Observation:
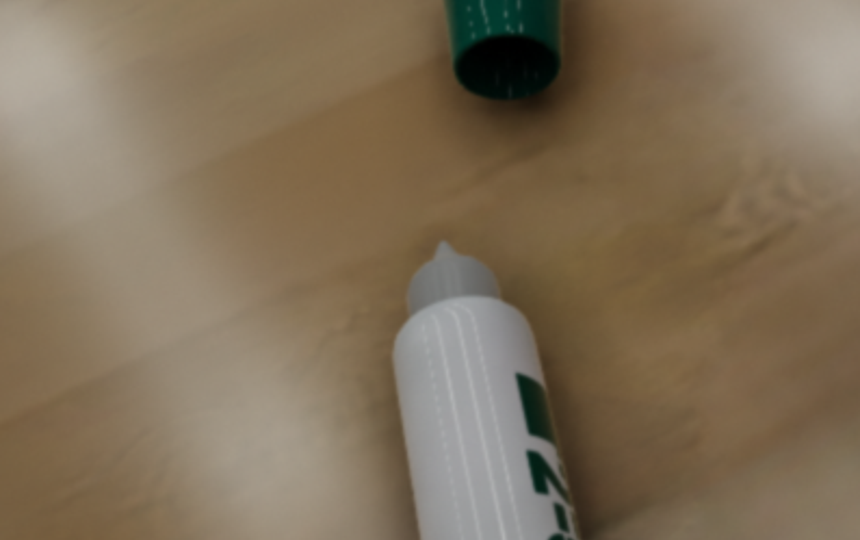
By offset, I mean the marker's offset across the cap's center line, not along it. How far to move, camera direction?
2.3 mm toward the camera.
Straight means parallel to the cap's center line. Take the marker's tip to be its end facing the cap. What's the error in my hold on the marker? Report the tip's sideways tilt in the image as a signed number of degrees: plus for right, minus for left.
-7°
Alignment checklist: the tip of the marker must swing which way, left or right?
right
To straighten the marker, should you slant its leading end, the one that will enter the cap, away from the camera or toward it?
toward
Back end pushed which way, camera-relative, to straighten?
Away from the camera.
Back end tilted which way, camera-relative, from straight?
Toward the camera.
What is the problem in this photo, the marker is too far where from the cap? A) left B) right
A
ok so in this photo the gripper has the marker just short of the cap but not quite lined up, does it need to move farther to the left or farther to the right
farther to the right
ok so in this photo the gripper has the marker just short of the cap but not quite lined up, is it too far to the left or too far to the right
too far to the left
